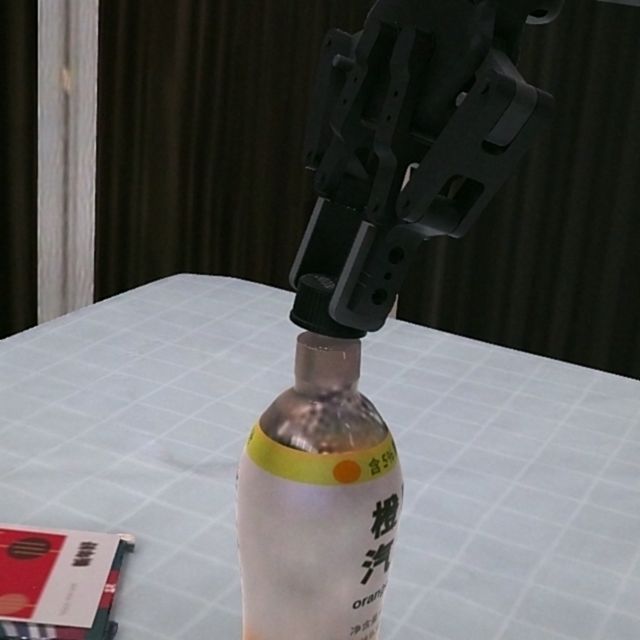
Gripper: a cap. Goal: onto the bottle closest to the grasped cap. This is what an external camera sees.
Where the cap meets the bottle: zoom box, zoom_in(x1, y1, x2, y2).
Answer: zoom_in(270, 280, 390, 400)
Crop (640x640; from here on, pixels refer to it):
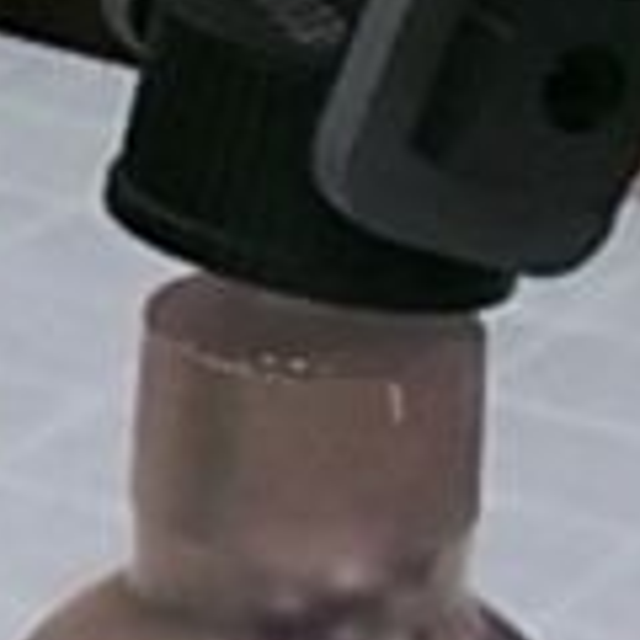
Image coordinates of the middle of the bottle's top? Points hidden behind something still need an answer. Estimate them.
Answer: [315, 322]
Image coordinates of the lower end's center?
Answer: [308, 244]
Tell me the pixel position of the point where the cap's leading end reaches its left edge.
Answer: [100, 199]
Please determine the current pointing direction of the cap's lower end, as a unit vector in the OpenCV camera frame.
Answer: [-0.21, 0.94, 0.26]
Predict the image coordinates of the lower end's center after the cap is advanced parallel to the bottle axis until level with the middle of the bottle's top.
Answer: [303, 313]
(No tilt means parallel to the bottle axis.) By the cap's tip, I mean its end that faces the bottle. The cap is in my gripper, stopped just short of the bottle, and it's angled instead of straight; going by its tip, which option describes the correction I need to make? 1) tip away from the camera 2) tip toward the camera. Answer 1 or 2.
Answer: 1
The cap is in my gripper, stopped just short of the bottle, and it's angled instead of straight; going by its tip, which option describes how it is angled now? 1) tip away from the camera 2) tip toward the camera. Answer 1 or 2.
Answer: 2
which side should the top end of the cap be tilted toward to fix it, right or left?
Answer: left
